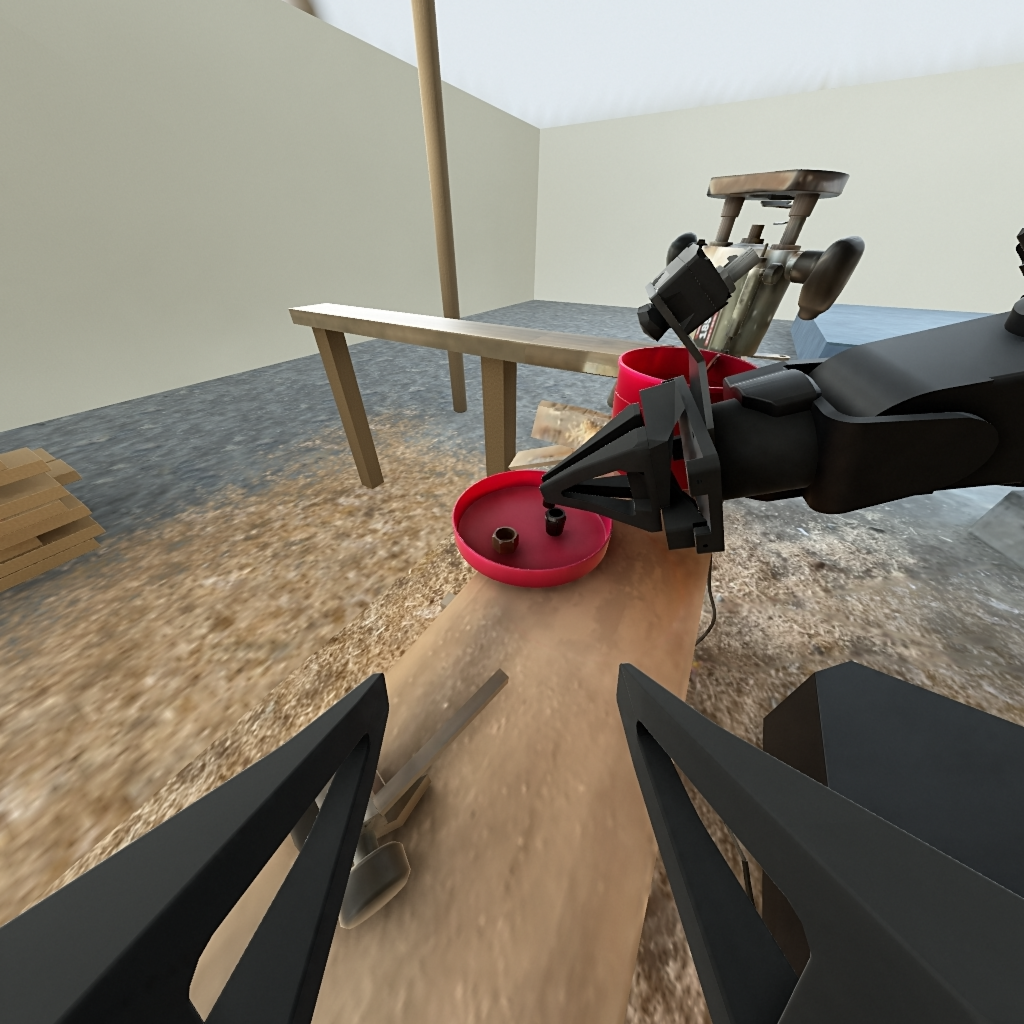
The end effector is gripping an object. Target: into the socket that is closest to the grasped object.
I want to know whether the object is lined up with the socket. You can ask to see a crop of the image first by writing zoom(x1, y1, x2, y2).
zoom(500, 460, 600, 560)
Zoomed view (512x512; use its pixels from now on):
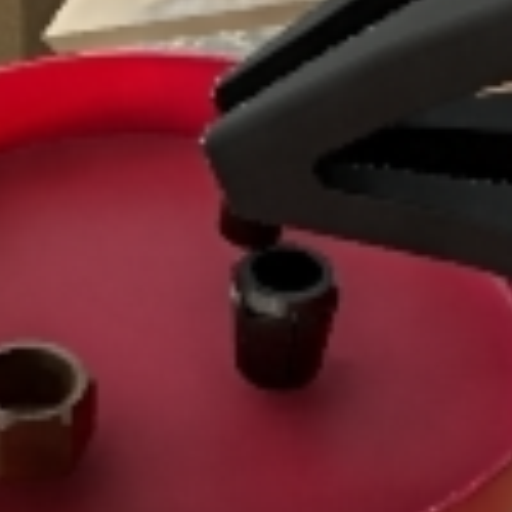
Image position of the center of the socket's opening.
[286, 270]
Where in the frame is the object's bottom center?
[249, 229]
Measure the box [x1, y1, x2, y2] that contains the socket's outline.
[251, 248, 322, 292]
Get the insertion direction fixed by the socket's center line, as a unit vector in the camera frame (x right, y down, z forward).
[0.00, 0.78, 0.62]
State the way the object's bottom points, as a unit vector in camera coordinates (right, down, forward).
[-0.13, 0.70, 0.70]
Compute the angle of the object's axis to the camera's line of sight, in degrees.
48°
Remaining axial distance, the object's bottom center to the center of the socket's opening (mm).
2.4 mm
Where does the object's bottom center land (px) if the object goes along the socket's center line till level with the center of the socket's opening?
[247, 242]
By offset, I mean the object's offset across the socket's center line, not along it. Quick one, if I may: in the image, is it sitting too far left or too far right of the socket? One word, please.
left
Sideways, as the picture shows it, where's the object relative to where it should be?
Too far left
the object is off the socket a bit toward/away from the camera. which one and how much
away, 5.8 mm
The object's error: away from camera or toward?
Away from the camera.
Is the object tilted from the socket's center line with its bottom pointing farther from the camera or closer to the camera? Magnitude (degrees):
farther, 5°
